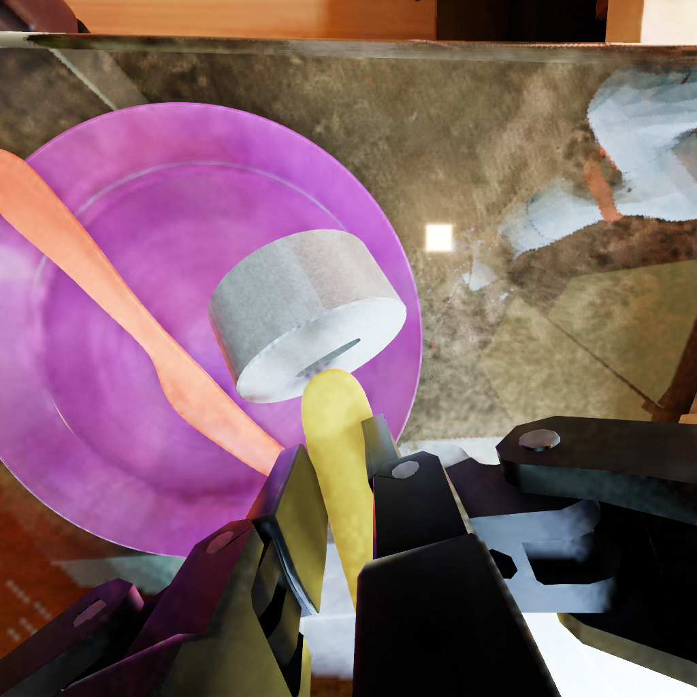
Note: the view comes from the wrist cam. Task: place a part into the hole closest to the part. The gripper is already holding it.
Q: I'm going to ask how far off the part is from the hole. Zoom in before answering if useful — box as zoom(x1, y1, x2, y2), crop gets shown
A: zoom(200, 280, 480, 560)
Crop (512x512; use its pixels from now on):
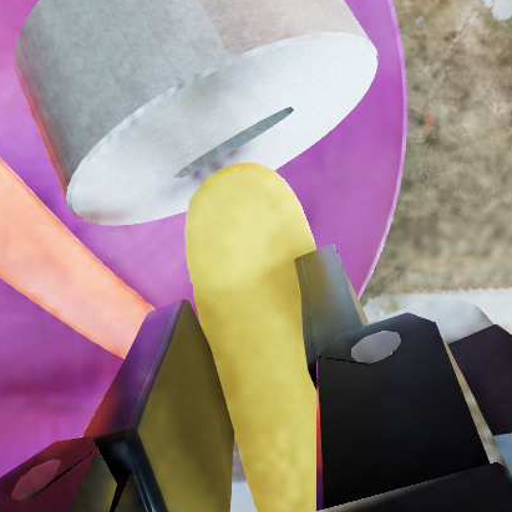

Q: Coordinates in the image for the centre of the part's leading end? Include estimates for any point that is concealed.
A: [226, 166]

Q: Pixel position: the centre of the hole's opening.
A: [234, 143]

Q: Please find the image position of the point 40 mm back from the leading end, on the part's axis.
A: [293, 400]

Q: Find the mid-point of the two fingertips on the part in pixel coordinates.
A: [268, 331]

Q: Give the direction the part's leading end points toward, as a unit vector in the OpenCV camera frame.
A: [-0.29, -0.89, 0.36]

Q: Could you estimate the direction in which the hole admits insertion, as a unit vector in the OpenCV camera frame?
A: [-0.46, -0.83, 0.33]

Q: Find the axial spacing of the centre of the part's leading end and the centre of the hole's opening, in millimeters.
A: 1.3 mm

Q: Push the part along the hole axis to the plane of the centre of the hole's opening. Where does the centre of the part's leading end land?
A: [223, 160]

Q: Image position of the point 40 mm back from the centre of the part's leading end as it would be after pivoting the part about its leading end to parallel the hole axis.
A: [336, 380]

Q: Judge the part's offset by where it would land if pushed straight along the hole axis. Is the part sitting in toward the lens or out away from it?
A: out

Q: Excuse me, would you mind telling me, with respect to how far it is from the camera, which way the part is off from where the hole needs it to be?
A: Too far from the camera

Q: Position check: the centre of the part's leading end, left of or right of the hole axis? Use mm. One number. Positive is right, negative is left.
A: -3.0

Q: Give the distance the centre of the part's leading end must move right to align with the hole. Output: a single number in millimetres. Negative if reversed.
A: 3.0

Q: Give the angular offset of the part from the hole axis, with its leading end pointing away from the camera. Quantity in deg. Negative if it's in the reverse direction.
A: 1

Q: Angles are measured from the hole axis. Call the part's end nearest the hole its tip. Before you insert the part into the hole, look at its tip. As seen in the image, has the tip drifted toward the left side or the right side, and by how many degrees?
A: The right side, 11 degrees

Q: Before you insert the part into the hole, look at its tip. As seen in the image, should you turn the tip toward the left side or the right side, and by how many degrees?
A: The left side, 11 degrees
